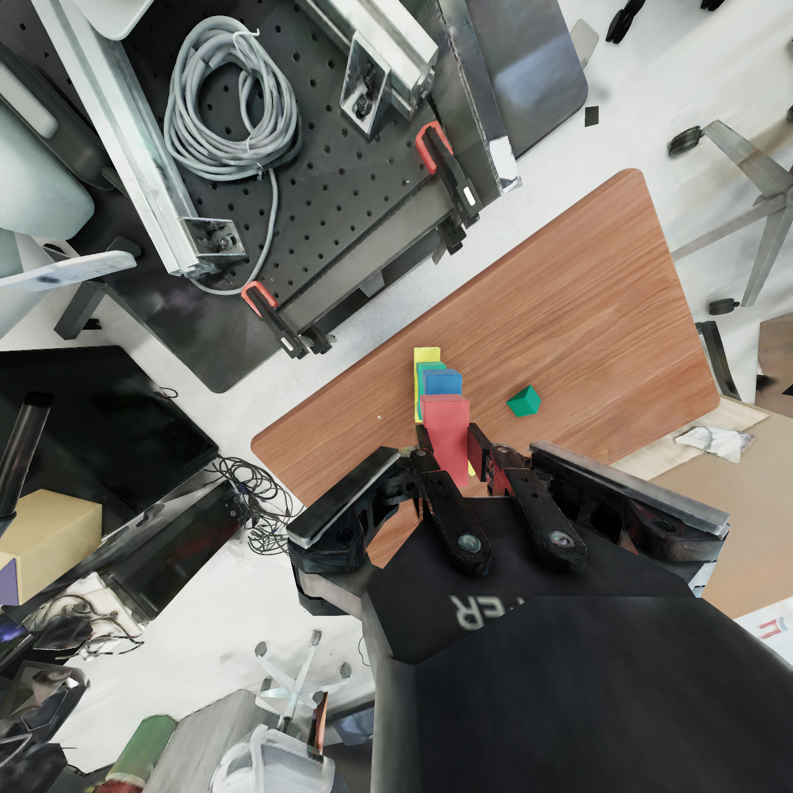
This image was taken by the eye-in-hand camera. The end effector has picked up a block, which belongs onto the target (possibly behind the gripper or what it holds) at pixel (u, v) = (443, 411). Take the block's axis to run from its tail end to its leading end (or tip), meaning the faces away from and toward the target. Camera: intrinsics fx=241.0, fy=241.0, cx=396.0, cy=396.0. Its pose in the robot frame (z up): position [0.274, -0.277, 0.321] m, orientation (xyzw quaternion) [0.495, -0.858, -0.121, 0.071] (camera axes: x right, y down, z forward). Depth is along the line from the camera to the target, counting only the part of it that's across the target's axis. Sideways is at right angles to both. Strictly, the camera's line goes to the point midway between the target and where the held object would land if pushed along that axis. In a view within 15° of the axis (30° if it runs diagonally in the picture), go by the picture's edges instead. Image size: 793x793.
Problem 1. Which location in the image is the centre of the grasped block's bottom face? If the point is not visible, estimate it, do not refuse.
(439, 432)
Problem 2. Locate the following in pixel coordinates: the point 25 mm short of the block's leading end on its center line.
(445, 443)
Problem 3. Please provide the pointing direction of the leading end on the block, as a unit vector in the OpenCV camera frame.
[0.01, -0.16, 0.99]
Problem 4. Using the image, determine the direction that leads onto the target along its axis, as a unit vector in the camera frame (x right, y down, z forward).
[0.00, -0.28, 0.96]
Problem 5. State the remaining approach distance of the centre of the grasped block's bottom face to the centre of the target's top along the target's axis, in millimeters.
14 mm
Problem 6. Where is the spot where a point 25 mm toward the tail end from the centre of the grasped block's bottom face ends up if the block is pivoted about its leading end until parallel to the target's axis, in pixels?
(445, 447)
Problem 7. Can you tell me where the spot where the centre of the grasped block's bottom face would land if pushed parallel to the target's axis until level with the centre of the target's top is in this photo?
(436, 425)
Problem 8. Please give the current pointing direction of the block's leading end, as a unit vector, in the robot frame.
[-0.10, 0.05, -0.99]
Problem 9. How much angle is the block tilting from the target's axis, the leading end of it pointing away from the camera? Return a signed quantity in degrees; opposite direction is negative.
6
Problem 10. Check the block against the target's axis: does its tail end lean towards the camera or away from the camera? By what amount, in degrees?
towards, 6°
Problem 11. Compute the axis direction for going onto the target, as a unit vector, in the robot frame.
[0.00, 0.00, -1.00]
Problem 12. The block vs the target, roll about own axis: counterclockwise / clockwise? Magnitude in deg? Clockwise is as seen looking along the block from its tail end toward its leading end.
0°
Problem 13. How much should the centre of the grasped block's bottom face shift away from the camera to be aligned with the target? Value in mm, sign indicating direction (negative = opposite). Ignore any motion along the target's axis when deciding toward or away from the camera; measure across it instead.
-9
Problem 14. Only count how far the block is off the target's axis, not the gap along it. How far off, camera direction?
9 mm too far from the camera.
